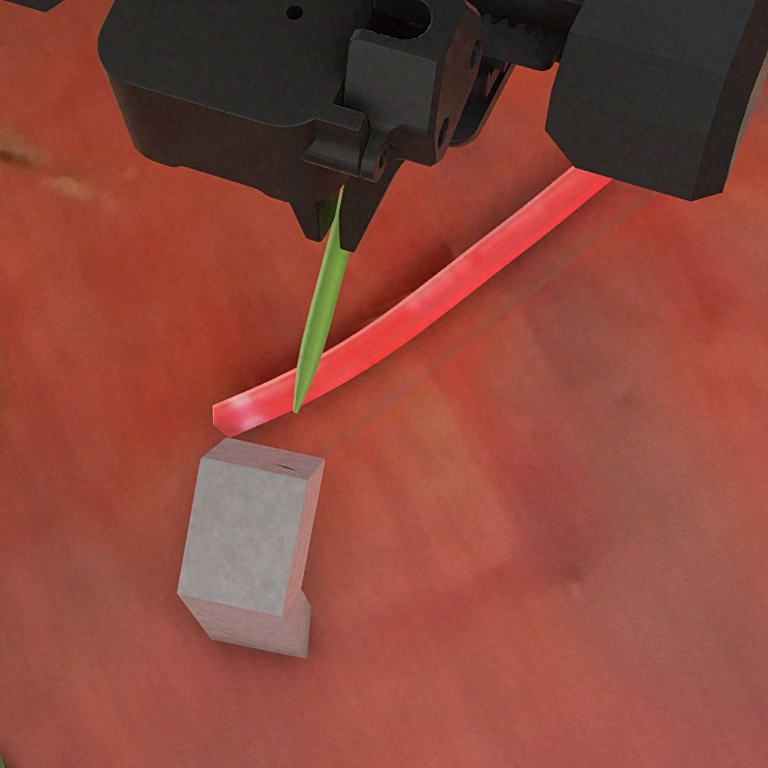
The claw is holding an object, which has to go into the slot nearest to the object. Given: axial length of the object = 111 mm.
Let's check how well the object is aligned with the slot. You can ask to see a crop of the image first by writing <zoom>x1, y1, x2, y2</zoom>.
<zoom>200, 250, 460, 510</zoom>
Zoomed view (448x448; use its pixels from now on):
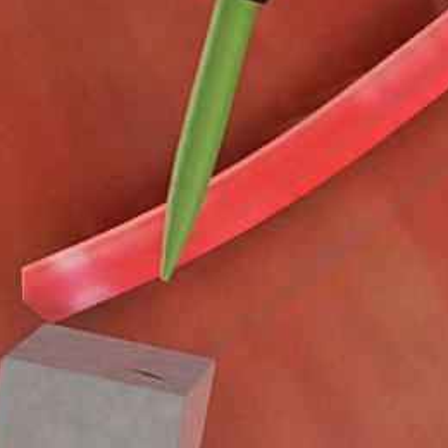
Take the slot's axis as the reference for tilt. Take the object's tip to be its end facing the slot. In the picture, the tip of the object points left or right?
left
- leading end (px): x=163, y=281
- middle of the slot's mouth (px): x=149, y=375
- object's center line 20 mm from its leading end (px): x=195, y=159
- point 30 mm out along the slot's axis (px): x=184, y=189
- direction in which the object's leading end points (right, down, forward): [-0.26, 0.94, 0.23]
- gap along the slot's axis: 15.7 mm
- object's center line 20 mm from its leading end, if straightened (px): x=186, y=155
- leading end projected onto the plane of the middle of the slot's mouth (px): x=145, y=377
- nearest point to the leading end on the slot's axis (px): x=167, y=278
